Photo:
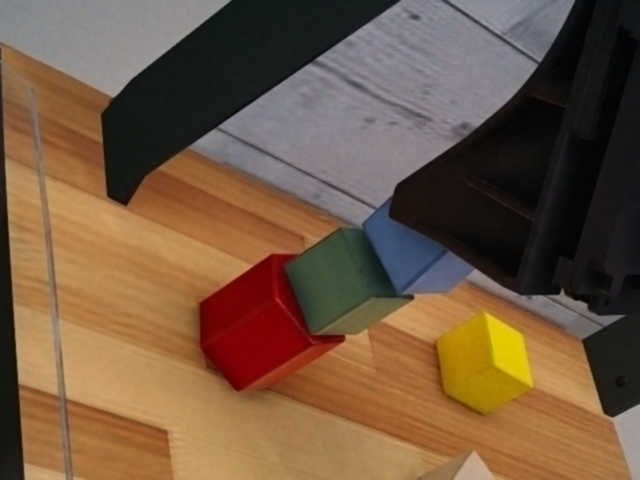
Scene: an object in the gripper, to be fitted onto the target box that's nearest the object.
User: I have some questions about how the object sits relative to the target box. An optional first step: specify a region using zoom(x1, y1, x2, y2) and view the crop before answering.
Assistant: zoom(290, 160, 480, 350)
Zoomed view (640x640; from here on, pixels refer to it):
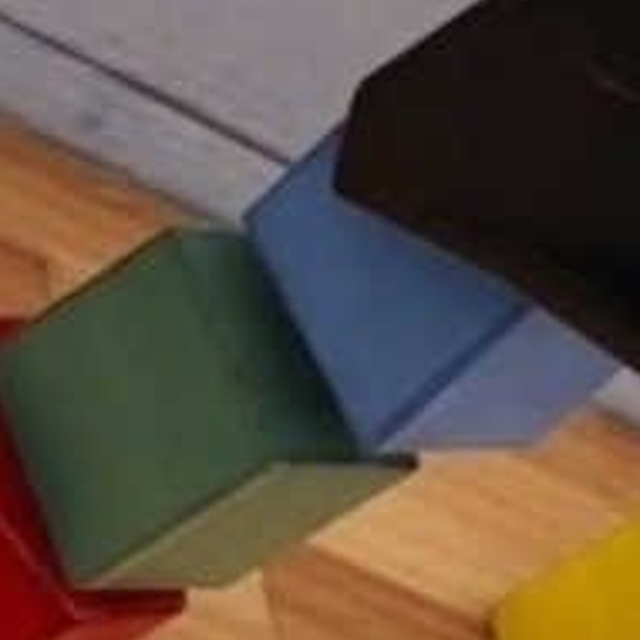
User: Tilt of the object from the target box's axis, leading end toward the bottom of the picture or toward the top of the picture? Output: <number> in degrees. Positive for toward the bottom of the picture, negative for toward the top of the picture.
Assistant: +8
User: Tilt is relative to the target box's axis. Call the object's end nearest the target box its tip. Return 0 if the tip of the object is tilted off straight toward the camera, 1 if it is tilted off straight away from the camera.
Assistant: 1
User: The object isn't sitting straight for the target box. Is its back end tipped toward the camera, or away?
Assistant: Toward
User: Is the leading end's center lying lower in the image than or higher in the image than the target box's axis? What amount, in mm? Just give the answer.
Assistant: lower, 3.8 mm
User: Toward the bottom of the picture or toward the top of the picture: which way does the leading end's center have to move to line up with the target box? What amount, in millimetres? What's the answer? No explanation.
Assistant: up, 3.8 mm
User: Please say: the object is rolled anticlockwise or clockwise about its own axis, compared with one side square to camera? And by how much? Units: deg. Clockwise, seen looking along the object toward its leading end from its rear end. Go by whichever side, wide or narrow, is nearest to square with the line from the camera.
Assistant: clockwise, 25°
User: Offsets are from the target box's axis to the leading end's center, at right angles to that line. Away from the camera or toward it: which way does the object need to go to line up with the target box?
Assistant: toward
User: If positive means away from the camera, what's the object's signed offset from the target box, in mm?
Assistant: +3.1 mm
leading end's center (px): [385, 335]
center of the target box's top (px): [301, 345]
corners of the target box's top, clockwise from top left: [171, 218], [327, 233], [428, 469], [274, 463]
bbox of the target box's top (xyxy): [171, 218, 428, 469]
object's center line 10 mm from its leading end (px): [445, 280]
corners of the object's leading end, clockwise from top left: [233, 215], [407, 219], [534, 452], [361, 457]
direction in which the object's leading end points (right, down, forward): [-0.60, 0.58, 0.55]
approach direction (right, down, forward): [-0.72, 0.48, 0.50]
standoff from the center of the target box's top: 7.5 mm
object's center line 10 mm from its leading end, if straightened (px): [456, 289]
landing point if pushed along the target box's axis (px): [332, 368]
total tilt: 9°
